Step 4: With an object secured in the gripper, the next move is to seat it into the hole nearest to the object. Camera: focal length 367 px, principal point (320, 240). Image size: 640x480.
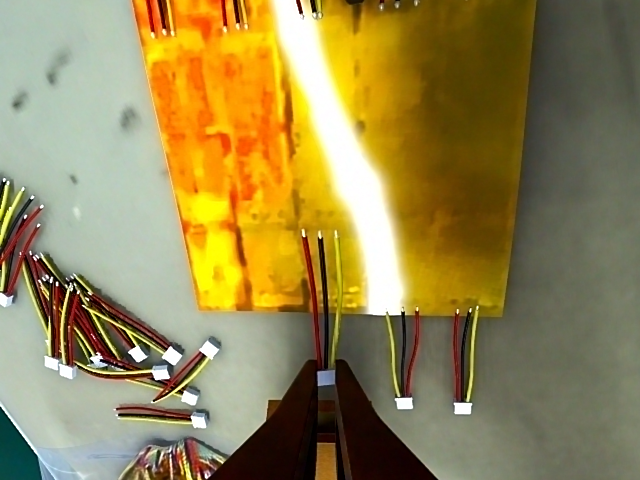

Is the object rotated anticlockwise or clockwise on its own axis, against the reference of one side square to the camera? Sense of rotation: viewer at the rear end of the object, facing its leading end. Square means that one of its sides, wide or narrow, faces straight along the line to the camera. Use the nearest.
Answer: anticlockwise
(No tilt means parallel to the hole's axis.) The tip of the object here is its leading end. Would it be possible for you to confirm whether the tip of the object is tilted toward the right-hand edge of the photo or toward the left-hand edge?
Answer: It is tilted toward the right-hand edge.
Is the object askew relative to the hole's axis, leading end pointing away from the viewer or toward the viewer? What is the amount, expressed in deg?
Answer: toward, 9°
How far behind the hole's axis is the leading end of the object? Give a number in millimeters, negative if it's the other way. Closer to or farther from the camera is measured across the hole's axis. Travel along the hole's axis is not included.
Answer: +5
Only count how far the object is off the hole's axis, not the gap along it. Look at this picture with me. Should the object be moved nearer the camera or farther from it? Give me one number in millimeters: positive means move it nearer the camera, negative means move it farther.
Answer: +5 mm
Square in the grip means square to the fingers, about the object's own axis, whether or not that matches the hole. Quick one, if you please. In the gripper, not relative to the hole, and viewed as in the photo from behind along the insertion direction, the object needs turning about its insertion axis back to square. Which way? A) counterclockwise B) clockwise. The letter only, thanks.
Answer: B
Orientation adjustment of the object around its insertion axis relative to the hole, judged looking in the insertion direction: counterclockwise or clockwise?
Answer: clockwise
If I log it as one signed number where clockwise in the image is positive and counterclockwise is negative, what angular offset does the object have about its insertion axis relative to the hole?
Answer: -7°
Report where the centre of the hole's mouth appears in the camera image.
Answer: (323, 422)
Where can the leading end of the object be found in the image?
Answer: (325, 382)
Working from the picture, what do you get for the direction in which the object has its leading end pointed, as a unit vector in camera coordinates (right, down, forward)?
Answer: [-0.01, 0.89, 0.46]
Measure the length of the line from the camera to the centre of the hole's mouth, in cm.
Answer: 13.0 cm
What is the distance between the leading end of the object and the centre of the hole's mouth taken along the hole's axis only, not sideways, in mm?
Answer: 15 mm
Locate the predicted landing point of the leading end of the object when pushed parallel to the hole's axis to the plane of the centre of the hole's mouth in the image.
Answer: (323, 408)
